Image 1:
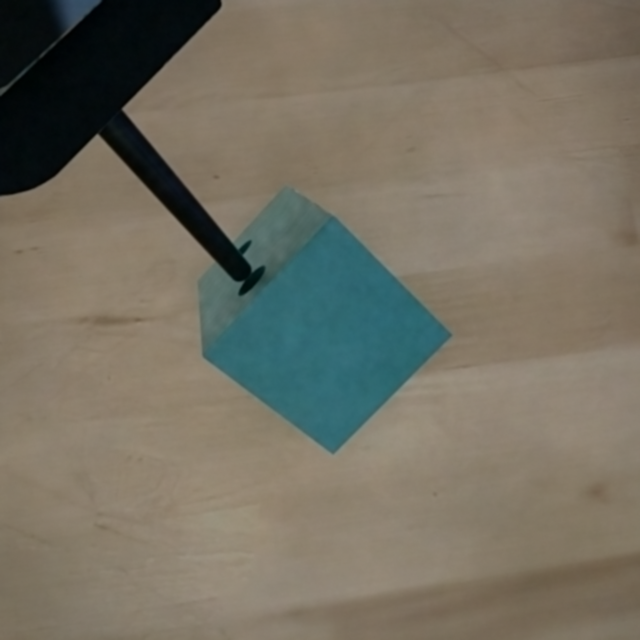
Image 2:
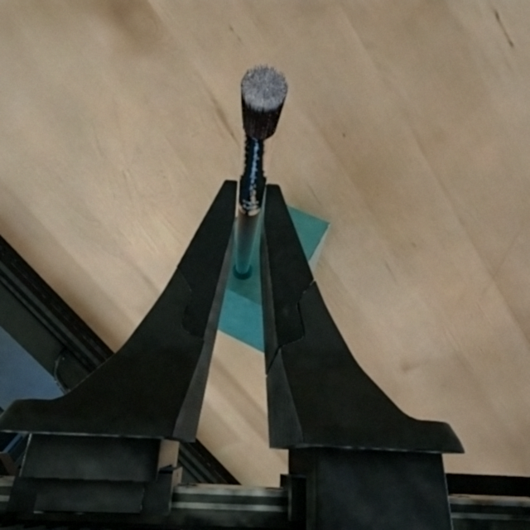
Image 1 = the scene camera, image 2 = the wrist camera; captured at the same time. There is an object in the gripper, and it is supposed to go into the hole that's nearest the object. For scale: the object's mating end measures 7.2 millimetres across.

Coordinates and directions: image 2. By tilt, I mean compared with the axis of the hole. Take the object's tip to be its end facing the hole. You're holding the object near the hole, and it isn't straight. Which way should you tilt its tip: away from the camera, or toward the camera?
toward
